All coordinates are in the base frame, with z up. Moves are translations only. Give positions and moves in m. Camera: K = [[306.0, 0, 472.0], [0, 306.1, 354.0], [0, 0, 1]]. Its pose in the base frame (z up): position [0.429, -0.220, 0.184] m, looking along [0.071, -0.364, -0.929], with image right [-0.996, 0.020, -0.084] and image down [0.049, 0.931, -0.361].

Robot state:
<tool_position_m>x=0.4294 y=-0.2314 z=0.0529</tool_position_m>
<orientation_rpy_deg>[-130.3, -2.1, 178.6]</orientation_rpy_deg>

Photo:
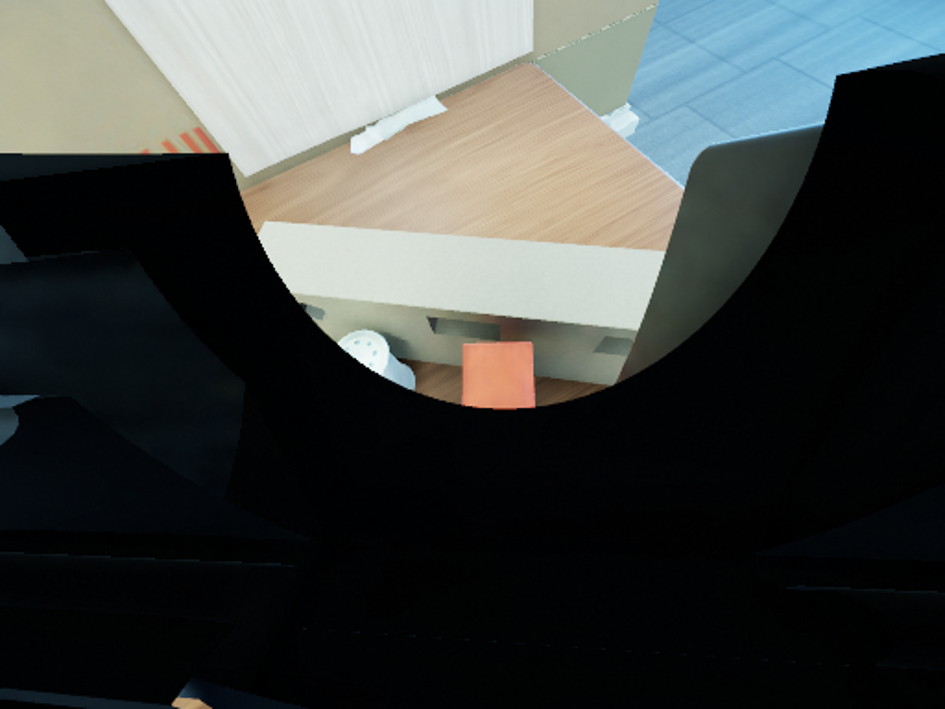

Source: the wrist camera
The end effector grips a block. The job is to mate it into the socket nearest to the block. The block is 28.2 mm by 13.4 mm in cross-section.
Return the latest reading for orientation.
[-130.3, -2.1, 178.6]

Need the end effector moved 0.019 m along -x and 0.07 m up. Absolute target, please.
x=0.4104 y=-0.2314 z=0.1229
